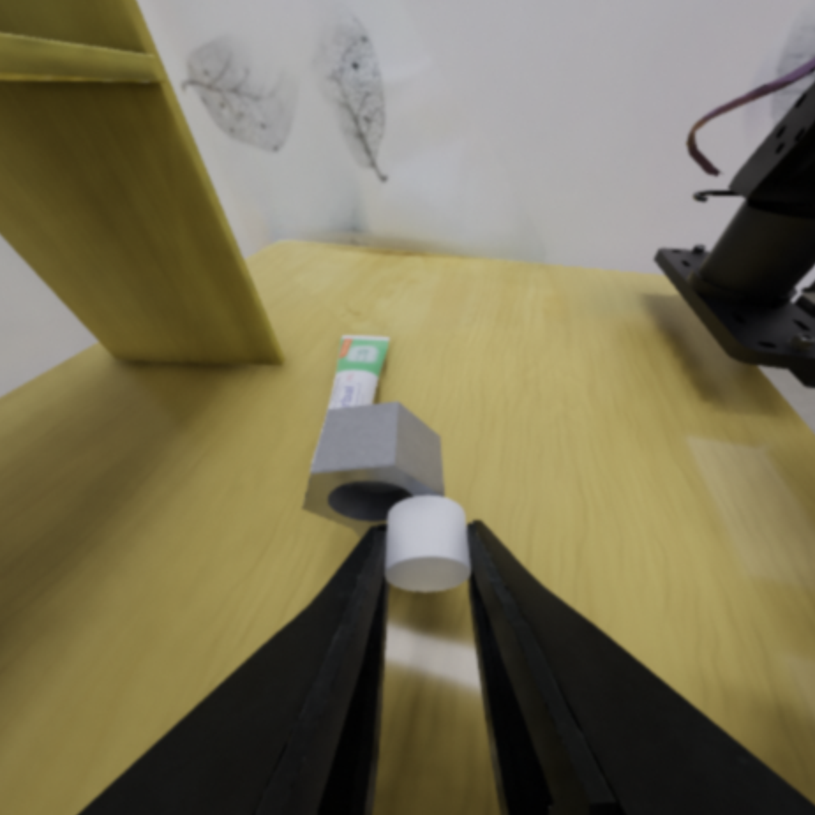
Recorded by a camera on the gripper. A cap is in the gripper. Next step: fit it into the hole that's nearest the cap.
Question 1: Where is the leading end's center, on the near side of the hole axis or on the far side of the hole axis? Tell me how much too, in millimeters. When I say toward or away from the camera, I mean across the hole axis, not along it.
far side, 7 mm
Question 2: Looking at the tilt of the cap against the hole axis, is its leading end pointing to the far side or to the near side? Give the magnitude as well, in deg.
far side, 6.6°
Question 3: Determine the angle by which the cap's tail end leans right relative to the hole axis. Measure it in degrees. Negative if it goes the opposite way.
-0.9
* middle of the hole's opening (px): (372,503)
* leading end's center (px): (426,517)
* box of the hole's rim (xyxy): [327, 480, 415, 521]
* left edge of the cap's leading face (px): (387,516)
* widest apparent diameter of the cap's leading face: 77 px
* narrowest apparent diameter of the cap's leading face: 42 px
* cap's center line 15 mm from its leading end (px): (427,564)
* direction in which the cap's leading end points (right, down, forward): [-0.02, -0.65, 0.76]
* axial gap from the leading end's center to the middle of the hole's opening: 1 mm
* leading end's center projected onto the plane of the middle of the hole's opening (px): (426,513)
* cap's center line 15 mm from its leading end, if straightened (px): (427,566)
